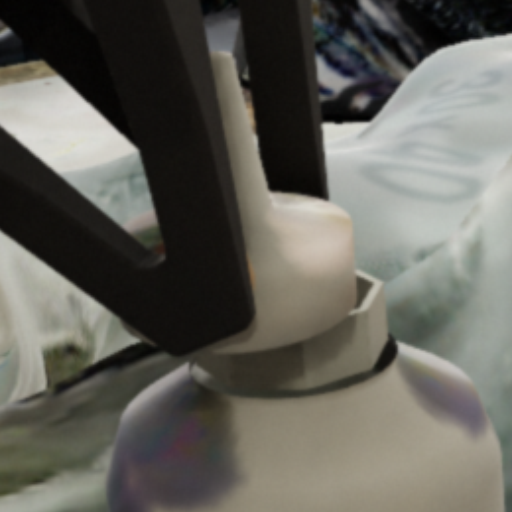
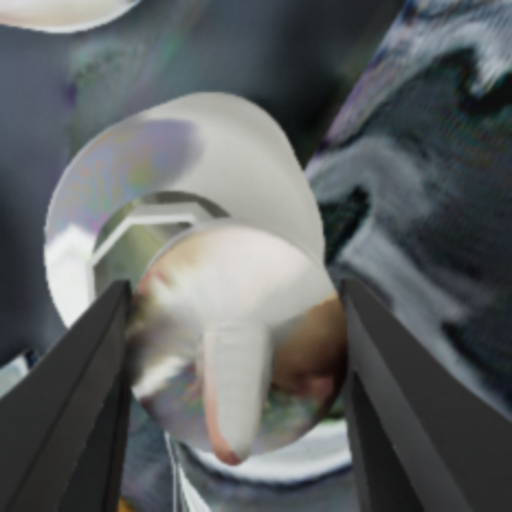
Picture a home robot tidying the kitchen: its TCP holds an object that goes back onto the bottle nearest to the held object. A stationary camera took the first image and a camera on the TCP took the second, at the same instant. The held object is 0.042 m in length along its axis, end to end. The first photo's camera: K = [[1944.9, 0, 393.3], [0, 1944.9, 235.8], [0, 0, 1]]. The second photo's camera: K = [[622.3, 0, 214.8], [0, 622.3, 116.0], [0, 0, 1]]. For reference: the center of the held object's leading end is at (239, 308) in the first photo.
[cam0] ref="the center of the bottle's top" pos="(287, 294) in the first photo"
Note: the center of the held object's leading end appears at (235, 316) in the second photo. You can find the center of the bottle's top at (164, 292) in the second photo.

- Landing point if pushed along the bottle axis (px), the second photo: (236, 310)
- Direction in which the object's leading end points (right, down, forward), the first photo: [0.05, 0.93, 0.35]
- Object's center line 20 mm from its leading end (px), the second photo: (234, 366)
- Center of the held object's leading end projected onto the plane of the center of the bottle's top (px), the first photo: (240, 325)
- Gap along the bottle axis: 2.8 mm
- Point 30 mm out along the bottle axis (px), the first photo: (268, 117)
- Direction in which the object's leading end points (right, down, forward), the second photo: [0.04, -0.05, 1.00]
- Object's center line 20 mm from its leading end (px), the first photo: (228, 188)
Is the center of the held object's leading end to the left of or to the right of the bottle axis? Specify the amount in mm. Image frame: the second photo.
13.8 mm right
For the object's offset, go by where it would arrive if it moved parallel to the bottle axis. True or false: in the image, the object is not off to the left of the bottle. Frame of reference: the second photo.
True
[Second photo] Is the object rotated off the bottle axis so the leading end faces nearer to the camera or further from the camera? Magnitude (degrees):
2 degrees further
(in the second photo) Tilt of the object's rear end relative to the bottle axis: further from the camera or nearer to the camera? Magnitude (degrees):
2 degrees nearer
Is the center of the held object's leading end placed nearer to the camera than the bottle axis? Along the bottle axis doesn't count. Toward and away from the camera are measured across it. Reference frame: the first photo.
Yes
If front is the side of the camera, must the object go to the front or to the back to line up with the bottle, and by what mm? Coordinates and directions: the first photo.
To the back, 11.4 mm.
